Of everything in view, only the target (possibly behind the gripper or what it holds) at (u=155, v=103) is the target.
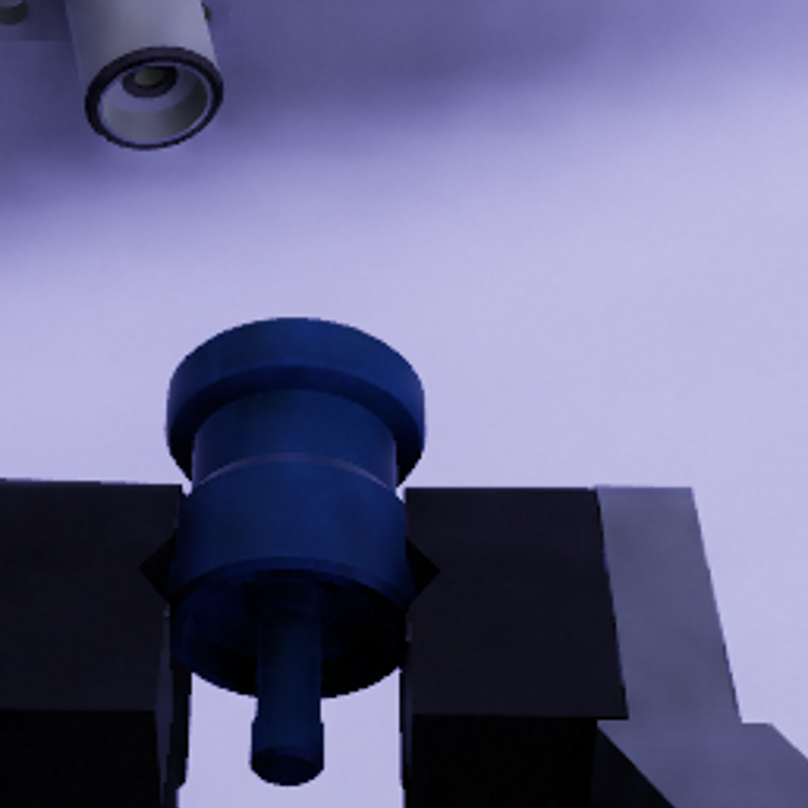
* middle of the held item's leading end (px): [296, 395]
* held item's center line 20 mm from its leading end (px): [287, 735]
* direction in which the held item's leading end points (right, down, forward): [0.02, -0.69, 0.72]
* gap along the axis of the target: 21.5 mm
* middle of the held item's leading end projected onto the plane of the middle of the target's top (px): [223, 114]
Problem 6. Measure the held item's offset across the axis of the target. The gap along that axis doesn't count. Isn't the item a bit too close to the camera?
No
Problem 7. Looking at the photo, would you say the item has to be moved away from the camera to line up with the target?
No
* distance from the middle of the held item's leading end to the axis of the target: 4.4 mm
